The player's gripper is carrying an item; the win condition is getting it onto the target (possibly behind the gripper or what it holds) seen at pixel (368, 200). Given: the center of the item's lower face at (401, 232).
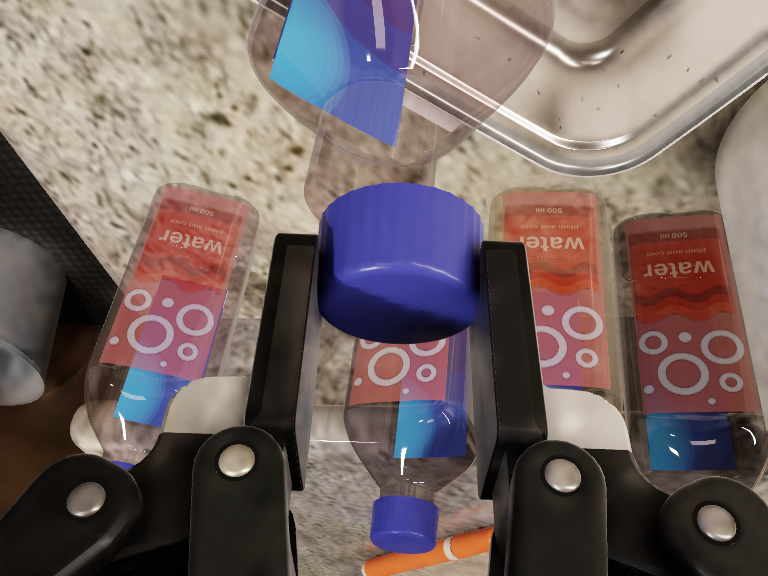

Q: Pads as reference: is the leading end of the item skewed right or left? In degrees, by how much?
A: Right, 1 deg
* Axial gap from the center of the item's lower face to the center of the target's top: 8.9 mm
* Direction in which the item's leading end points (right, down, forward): [0.04, -0.87, 0.49]
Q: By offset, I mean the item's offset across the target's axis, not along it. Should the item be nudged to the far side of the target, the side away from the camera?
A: Yes
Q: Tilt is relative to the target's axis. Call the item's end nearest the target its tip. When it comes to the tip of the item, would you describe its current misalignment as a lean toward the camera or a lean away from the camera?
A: Toward
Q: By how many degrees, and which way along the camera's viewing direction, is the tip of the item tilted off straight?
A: 6° toward the camera
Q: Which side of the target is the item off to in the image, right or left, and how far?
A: Right, 7.1 mm
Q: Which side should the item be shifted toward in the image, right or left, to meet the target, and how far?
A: Left, 7.1 mm
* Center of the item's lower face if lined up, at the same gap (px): (362, 235)
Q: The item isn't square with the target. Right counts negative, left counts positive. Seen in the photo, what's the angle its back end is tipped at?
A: -4°
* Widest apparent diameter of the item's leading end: 165 px
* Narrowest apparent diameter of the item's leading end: 92 px
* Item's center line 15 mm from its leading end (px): (398, 303)
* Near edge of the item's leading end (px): (411, 182)
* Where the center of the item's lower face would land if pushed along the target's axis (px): (405, 197)
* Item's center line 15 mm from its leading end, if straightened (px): (392, 297)
